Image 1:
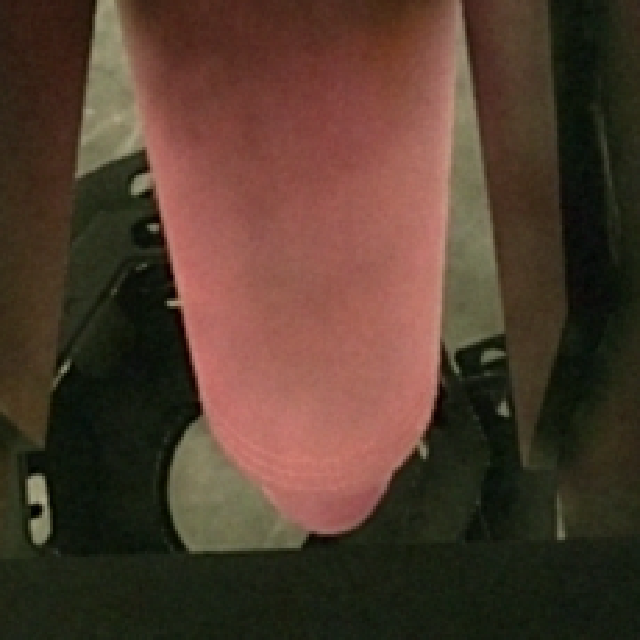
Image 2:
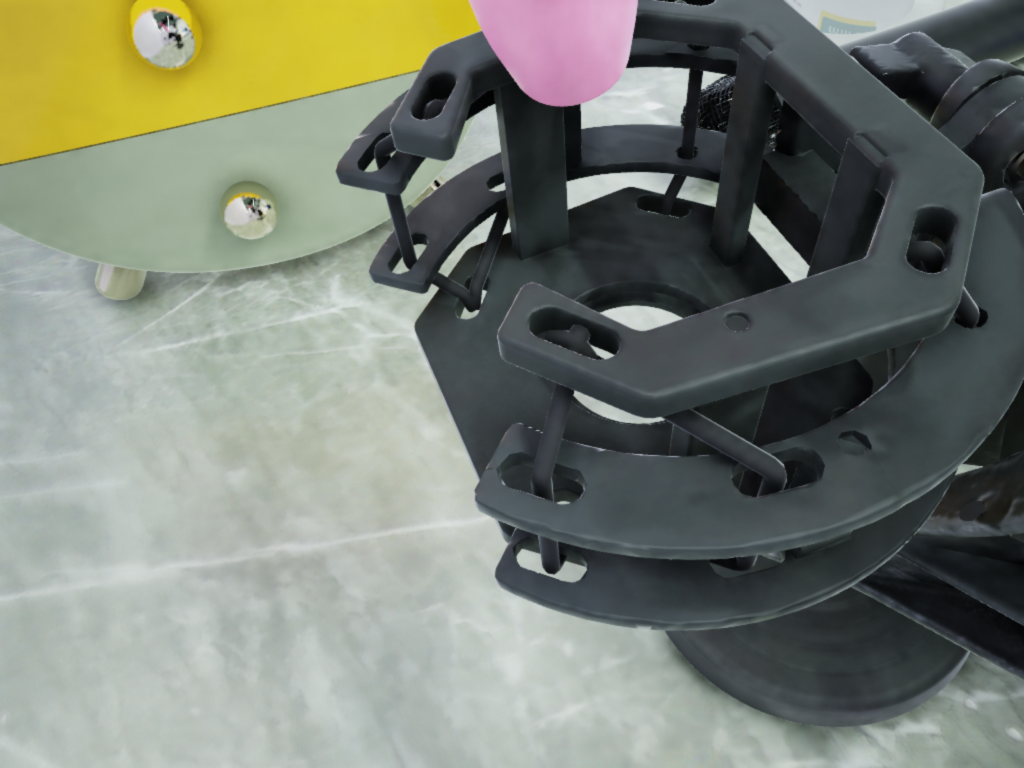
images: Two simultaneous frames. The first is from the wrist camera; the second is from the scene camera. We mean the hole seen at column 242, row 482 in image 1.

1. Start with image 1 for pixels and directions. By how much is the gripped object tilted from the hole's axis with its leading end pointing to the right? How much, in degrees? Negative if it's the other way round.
1

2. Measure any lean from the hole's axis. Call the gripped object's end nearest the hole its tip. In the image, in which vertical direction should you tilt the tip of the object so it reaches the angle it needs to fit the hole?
Up

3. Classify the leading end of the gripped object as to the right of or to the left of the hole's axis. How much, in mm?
15.6 mm right

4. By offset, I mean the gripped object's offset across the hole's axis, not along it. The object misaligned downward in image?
Yes

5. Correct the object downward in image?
No

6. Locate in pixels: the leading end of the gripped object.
[327, 475]

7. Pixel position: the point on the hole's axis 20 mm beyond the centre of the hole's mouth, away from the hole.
[235, 466]

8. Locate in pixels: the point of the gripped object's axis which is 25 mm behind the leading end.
[321, 406]

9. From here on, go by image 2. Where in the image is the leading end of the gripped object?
[571, 64]

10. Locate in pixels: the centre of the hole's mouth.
[639, 347]

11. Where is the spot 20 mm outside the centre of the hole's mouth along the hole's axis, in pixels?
[641, 269]

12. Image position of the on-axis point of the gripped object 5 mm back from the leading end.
[565, 37]

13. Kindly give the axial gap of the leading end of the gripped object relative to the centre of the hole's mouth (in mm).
48.2

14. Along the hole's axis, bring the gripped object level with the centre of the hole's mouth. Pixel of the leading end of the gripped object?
[584, 293]

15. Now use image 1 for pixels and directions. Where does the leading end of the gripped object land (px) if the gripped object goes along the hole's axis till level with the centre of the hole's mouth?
[330, 513]

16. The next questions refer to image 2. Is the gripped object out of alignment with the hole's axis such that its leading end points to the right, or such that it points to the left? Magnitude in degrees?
7 degrees right

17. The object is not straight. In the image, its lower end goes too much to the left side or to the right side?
right
